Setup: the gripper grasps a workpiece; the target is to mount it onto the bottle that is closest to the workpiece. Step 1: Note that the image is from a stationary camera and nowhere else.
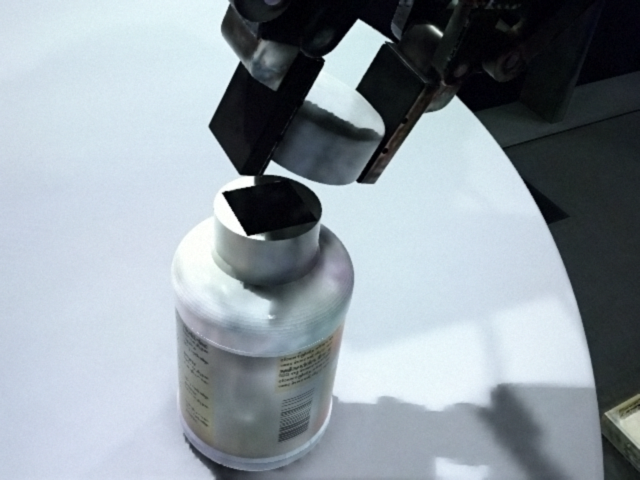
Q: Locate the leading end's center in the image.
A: [301, 141]
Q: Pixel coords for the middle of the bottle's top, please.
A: [268, 205]
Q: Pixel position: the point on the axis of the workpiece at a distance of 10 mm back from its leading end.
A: [316, 113]
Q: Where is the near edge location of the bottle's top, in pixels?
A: [264, 240]
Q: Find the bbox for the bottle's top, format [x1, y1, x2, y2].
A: [214, 174, 322, 240]
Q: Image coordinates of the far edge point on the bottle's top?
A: [271, 174]
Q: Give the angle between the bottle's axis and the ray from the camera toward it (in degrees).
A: 53°
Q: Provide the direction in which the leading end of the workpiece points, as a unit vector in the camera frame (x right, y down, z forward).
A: [-0.46, 0.72, 0.52]
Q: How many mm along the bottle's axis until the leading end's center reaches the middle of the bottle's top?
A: 12.6 mm
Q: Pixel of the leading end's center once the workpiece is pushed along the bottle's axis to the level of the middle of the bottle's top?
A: [297, 177]
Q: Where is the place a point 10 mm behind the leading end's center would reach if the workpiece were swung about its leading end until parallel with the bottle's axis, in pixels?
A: [304, 111]
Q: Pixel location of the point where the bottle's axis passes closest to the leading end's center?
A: [270, 169]
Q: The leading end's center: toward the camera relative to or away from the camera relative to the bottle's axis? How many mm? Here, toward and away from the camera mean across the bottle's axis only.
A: away, 15.4 mm
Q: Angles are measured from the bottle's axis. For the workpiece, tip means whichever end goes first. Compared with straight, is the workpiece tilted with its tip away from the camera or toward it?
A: It's tilted with its tip toward the camera.
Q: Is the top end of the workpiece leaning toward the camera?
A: No
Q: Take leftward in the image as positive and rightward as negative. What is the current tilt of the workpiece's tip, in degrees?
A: 21°
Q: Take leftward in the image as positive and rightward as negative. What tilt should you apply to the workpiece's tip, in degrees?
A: -21°
